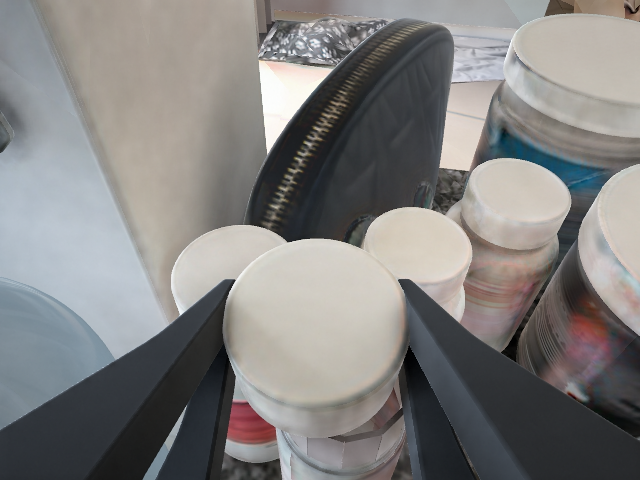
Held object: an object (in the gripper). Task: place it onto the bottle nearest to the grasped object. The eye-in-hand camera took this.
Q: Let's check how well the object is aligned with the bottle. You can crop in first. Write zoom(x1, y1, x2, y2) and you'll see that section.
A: zoom(160, 170, 470, 480)
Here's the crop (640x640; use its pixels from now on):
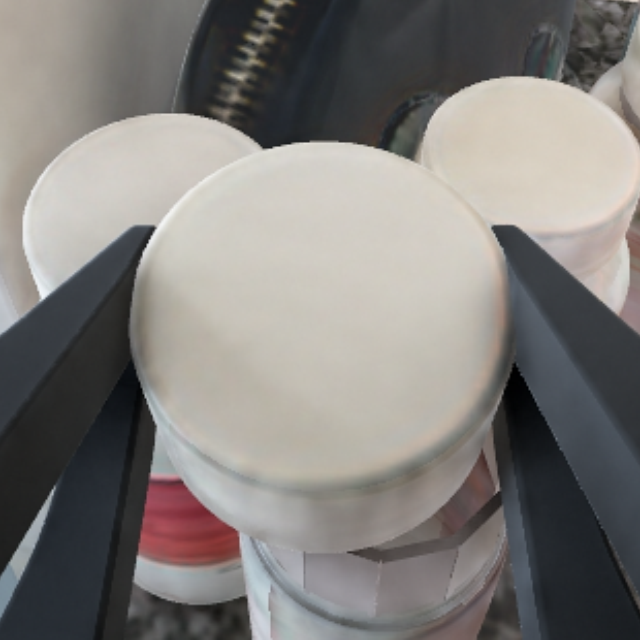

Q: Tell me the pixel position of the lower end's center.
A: (324,380)

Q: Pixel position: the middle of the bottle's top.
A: (384,418)

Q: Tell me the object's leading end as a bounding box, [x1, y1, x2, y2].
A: [158, 236, 490, 556]

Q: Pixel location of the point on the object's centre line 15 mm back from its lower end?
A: (323,324)

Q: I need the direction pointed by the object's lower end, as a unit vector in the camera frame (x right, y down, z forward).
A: [0.00, 0.59, 0.81]

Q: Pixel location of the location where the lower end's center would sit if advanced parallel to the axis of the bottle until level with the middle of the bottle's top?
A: (324,399)

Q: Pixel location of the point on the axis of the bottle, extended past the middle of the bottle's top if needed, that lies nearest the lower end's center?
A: (386,399)

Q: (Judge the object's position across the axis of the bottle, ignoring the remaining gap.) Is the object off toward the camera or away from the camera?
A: away from the camera

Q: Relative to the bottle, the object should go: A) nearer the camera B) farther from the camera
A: A

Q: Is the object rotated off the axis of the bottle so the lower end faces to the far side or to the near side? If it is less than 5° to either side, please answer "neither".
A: far side

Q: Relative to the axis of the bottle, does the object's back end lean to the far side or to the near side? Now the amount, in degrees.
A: 6° to the near side

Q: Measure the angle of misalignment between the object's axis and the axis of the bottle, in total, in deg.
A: 6
